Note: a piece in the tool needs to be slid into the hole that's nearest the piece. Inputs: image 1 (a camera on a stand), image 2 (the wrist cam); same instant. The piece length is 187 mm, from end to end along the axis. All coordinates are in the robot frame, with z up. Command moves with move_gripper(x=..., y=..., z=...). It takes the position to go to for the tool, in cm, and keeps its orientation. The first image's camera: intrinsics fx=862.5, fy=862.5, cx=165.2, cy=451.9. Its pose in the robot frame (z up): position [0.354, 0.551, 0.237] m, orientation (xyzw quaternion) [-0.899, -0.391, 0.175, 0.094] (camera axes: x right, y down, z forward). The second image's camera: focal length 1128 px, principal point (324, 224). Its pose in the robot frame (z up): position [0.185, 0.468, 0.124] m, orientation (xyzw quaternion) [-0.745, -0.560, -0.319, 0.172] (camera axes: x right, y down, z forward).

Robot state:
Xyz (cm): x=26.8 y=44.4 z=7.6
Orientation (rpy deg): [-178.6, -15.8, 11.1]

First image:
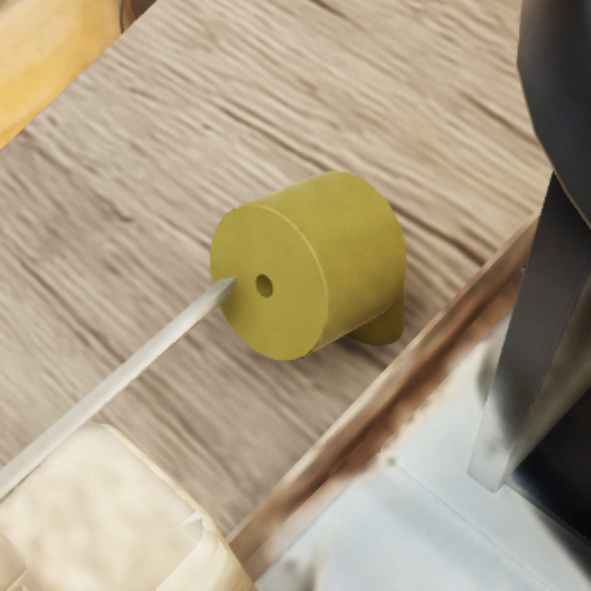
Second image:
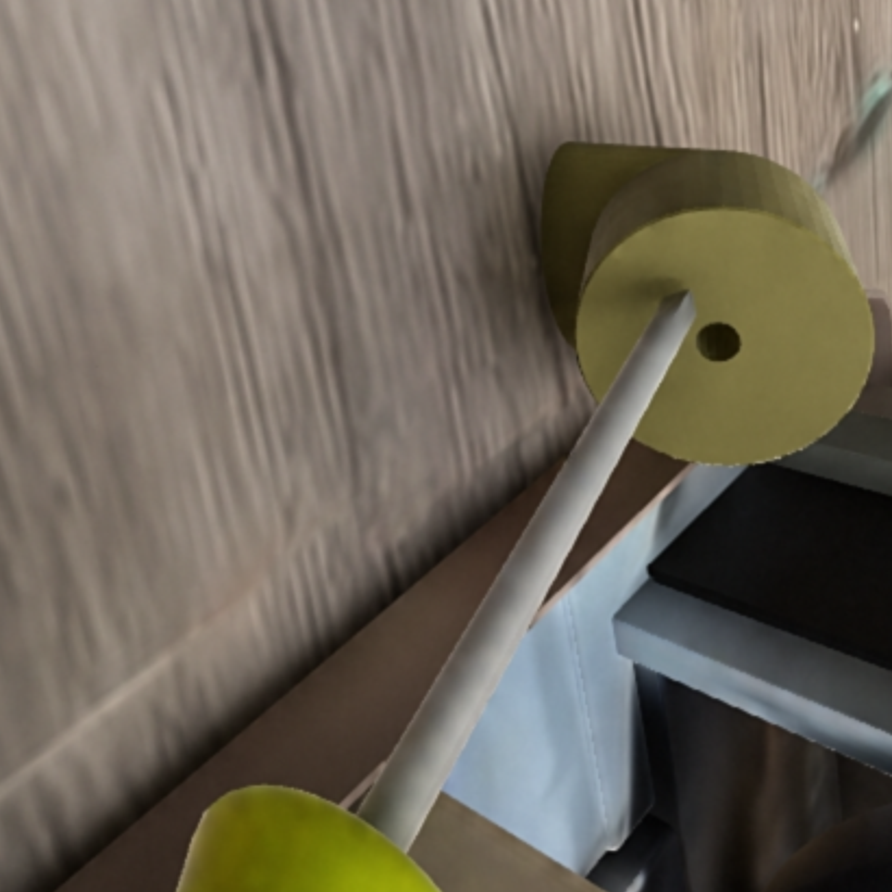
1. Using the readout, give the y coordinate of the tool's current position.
44.4 cm
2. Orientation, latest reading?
[-178.6, -15.8, 11.1]
